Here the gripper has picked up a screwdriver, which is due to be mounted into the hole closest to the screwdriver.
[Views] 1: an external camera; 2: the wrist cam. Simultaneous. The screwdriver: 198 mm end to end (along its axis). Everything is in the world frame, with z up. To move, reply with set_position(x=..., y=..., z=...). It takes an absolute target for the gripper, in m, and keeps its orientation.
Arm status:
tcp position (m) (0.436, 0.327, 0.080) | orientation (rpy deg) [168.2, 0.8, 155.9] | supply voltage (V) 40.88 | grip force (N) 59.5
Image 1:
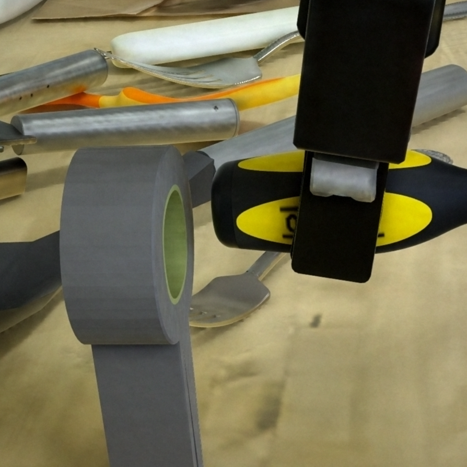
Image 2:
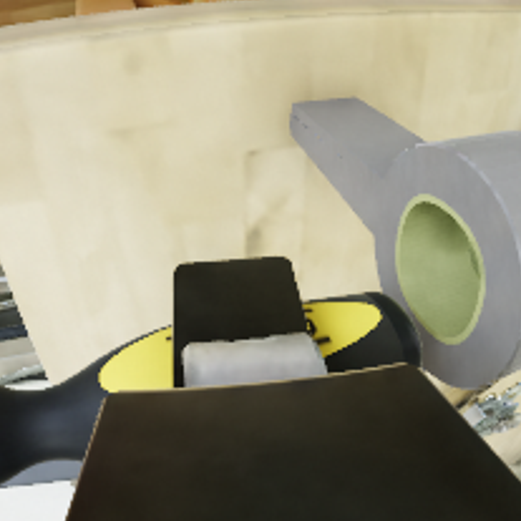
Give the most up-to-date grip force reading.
59.5 N
